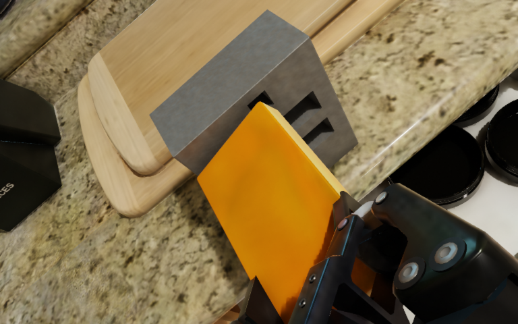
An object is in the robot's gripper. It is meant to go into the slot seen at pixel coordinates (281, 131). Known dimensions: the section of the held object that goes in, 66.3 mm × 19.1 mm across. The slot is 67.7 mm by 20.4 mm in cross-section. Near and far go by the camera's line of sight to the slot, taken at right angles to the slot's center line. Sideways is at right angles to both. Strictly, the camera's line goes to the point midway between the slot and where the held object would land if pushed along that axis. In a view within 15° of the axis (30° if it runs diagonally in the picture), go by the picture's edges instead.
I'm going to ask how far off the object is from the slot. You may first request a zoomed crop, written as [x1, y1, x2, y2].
[40, 0, 330, 290]
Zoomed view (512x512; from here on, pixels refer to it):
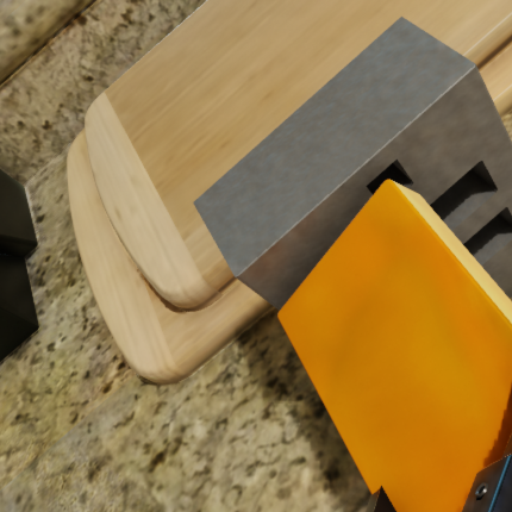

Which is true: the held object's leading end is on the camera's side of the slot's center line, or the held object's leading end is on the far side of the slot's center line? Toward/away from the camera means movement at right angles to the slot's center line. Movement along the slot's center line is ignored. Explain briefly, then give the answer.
Leading end at [346, 253], slot at [425, 231]
Gap along the axis ≈ 7.5 mm
Pushed straight in, it lands at [336, 242]
Its miss has a component of 51.2 px towards the camera
Scale that way ≈ 1.81 px/mm
Offset = 51.2 / 1.81 = 28.3 mm
Final answer: Camera's side

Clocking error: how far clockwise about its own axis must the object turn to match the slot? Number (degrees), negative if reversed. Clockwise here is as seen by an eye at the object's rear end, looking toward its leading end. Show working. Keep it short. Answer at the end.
Across its leading end, its midline runs from [293, 316] to [403, 184]
Matched to the slot, that would run from [276, 309] to [417, 196]
So it's rolled about 18° counterclockwise
Final answer: 18

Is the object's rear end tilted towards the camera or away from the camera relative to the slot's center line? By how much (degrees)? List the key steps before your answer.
Leading end at [346, 253]
50 mm back along its center line: [417, 357]
If it were straight, that would be at [417, 344]
The difference has a component of 10.6 px away from the camera
At about 1.81 px/mm, that's 10.6 / 1.81 = 5.9 mm
Its rear end leans asin(5.9 / 50) = 7° that way, so its leading end points towards the camera
Final answer: Away, 7°

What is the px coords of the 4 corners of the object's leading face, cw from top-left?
[386, 175], [419, 192], [311, 320], [274, 312]

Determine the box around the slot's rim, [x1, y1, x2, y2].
[349, 159, 498, 298]

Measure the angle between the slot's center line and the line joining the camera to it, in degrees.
49°

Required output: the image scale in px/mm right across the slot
2.5

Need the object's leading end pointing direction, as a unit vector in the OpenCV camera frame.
[-0.49, -0.68, 0.55]

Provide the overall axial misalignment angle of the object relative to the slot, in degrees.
8°
